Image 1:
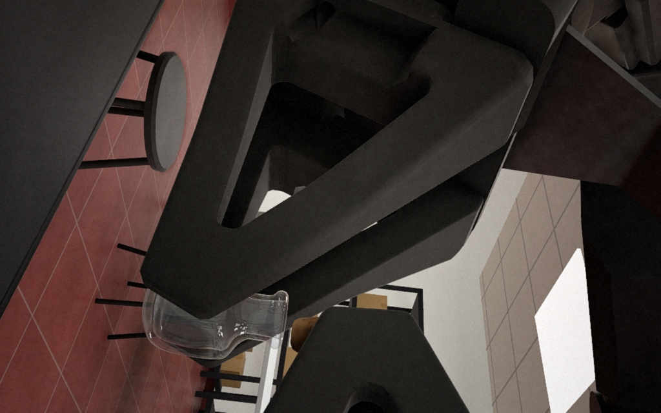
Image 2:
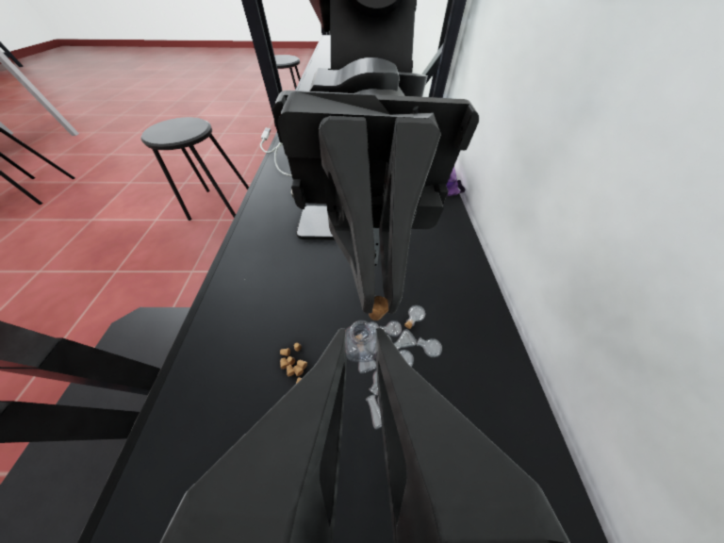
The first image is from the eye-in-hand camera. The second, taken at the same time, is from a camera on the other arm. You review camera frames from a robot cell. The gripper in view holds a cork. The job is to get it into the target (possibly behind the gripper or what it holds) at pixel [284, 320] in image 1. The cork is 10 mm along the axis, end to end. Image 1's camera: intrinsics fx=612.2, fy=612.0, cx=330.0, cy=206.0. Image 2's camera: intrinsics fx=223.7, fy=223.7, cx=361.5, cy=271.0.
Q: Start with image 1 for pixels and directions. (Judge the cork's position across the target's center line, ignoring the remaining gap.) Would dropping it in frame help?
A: No
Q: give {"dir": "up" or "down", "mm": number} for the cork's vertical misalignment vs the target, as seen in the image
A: {"dir": "down", "mm": 2.1}
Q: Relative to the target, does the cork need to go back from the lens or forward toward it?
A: Back from the lens, 7.8 mm.
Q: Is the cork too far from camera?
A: No
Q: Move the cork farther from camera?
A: Yes
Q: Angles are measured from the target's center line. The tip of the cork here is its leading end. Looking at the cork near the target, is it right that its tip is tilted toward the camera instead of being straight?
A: No
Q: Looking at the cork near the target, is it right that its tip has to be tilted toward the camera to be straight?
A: Yes
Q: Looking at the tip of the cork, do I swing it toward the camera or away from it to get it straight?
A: Toward
